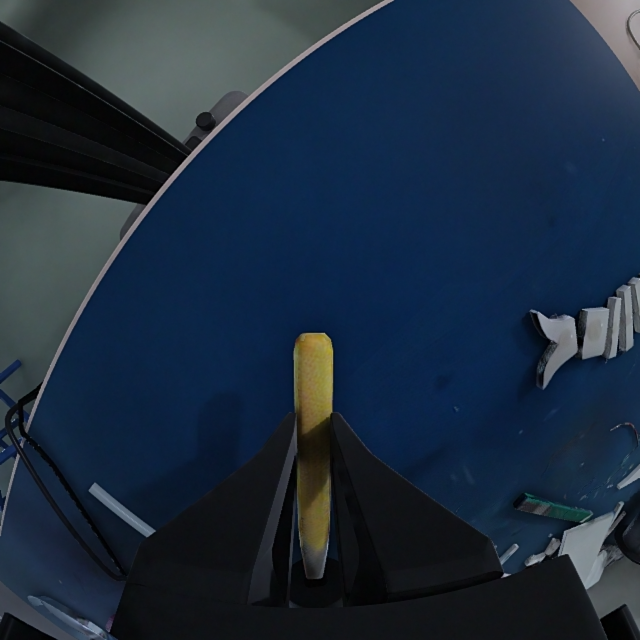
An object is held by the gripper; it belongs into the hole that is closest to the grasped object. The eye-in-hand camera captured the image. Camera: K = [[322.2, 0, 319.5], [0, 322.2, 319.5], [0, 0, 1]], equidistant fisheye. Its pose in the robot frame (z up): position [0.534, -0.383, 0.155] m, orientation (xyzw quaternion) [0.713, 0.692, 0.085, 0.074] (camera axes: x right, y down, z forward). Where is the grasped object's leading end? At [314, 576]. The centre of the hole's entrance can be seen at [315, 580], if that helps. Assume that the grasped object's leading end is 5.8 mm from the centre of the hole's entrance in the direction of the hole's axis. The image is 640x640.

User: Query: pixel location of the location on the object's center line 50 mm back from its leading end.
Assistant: [313, 501]

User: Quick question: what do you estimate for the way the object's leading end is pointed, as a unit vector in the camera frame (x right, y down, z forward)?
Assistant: [0.00, 0.99, 0.11]

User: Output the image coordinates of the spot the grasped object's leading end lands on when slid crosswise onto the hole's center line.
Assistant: [314, 575]

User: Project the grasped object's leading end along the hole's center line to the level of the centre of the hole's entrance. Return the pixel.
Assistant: [316, 581]

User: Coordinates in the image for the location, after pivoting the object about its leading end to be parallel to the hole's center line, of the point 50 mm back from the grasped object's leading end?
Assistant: [297, 511]

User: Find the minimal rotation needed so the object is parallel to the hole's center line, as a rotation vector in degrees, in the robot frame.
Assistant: [-1, 6, 7]

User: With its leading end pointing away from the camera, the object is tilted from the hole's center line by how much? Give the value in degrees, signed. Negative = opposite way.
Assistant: -5

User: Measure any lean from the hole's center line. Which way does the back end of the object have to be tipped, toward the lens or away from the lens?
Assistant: Toward the lens

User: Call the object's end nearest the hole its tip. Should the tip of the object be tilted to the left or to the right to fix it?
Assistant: The tip should be tilted to the right.

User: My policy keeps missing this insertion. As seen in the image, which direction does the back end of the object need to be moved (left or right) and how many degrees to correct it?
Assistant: Left, 8 degrees

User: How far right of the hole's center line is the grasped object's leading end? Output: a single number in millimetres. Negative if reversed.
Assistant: 0

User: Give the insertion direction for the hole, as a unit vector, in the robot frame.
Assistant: [1.00, 0.09, 0.00]

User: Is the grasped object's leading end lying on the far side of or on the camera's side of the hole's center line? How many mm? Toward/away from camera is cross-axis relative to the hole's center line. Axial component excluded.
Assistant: camera's side, 1 mm

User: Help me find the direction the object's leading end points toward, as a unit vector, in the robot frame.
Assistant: [0.99, -0.03, 0.11]
